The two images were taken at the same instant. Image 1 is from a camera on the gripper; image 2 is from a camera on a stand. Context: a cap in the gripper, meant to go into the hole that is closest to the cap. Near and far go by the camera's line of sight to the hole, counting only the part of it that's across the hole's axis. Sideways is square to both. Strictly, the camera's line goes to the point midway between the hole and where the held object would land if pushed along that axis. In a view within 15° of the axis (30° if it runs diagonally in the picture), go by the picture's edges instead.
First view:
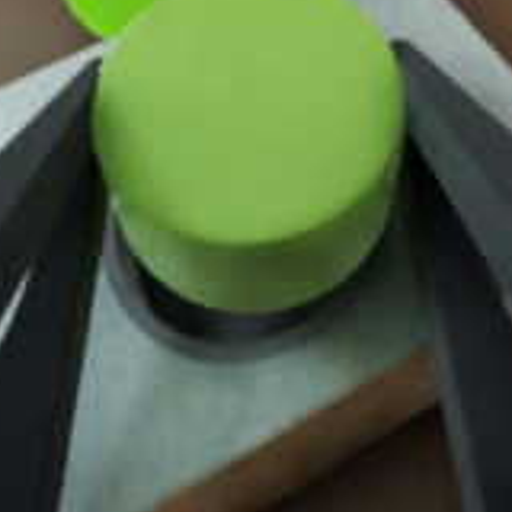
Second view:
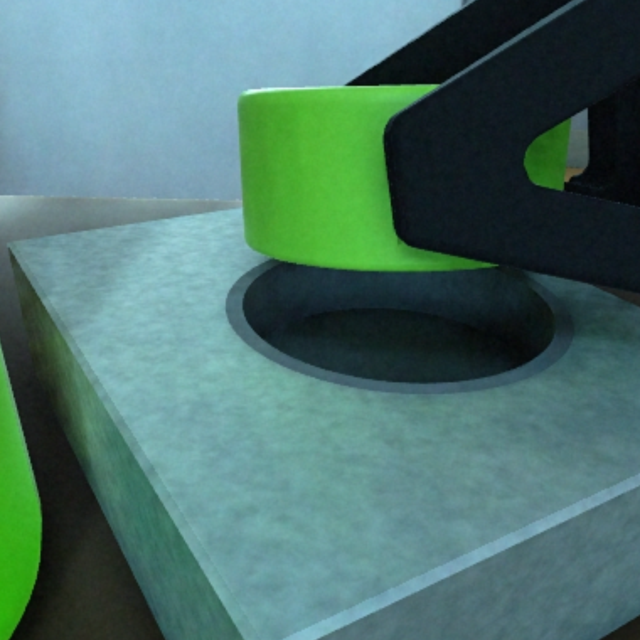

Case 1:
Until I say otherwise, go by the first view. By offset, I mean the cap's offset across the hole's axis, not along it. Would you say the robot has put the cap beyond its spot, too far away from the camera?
No
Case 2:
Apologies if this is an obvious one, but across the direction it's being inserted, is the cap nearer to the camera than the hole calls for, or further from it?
nearer
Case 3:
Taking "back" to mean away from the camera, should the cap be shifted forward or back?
back
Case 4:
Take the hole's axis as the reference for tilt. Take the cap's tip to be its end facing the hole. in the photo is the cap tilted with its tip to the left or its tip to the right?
left
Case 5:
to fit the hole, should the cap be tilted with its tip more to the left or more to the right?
right
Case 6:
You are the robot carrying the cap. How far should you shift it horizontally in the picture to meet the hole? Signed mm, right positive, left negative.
-3.7 mm
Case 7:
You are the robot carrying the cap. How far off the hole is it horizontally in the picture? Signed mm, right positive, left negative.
+3.7 mm
